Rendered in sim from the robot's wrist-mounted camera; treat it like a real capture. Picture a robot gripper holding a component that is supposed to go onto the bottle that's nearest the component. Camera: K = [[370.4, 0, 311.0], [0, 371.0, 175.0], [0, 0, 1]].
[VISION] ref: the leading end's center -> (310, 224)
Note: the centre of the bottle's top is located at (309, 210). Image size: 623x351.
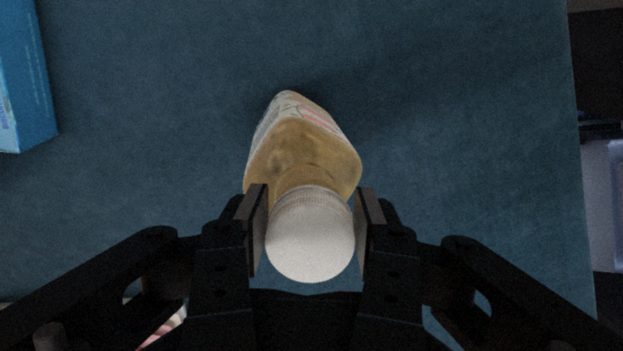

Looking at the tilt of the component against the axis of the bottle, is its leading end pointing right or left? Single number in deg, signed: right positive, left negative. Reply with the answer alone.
6

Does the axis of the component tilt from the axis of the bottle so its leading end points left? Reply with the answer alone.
No

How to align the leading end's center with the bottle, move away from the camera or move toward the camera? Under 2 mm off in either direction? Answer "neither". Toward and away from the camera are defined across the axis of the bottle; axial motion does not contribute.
Toward

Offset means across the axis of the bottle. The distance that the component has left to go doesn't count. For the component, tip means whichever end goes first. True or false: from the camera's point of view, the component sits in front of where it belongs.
False

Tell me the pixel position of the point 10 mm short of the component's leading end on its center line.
(310, 235)

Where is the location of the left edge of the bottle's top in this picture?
(274, 217)

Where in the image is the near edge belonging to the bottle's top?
(303, 178)

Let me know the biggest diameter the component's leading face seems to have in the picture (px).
85 px

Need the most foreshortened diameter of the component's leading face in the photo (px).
76 px

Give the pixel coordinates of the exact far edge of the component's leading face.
(317, 261)

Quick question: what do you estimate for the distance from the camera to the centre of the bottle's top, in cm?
17.2 cm

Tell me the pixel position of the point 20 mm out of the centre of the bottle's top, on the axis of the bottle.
(313, 231)

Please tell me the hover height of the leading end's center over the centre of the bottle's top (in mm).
7 mm

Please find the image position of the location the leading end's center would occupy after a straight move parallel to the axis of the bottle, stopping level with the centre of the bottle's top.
(309, 217)

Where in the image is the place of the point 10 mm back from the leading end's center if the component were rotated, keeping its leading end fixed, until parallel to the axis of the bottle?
(312, 235)
